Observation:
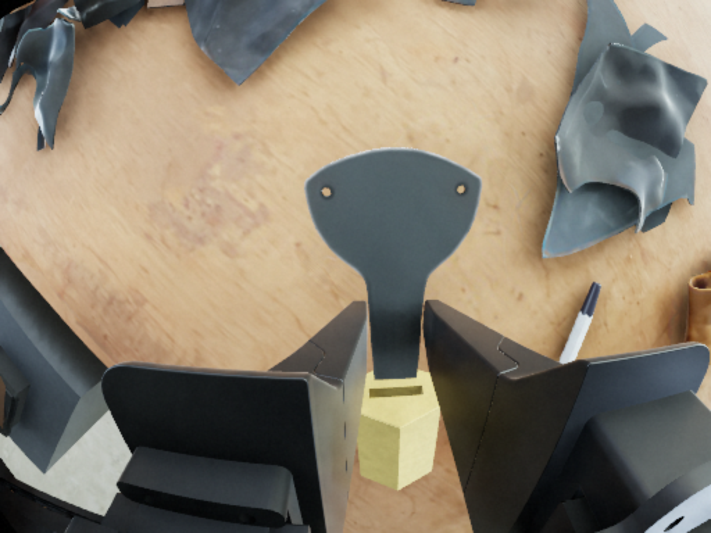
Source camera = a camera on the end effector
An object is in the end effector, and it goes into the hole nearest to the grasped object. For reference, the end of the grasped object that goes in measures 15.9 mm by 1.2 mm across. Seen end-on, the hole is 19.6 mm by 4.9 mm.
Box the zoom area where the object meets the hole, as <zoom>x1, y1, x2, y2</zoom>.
<zoom>290, 190, 520, 420</zoom>
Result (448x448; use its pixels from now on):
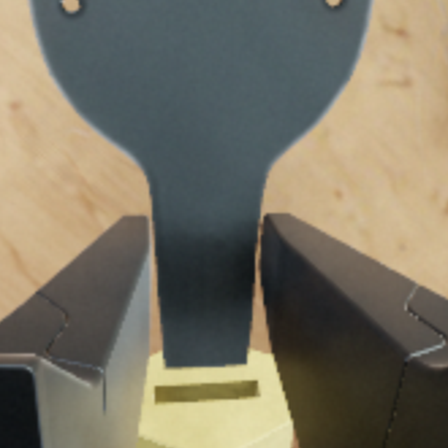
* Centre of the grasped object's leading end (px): (205, 365)
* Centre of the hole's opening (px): (207, 392)
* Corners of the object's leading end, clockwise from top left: (163, 365), (246, 361), (247, 365), (163, 369)
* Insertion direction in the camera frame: [0.06, 0.91, 0.42]
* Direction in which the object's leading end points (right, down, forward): [0.05, 0.94, 0.35]
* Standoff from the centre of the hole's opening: 11.0 mm
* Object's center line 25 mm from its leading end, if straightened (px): (205, 244)
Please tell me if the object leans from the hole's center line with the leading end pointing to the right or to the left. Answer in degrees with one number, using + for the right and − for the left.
0
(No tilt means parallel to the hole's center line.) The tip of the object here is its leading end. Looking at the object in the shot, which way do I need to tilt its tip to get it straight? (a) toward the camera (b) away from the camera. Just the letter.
b
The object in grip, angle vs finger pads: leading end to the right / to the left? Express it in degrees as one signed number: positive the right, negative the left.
2
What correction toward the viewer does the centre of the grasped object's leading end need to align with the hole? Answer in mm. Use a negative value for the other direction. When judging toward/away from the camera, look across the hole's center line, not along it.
-4.7
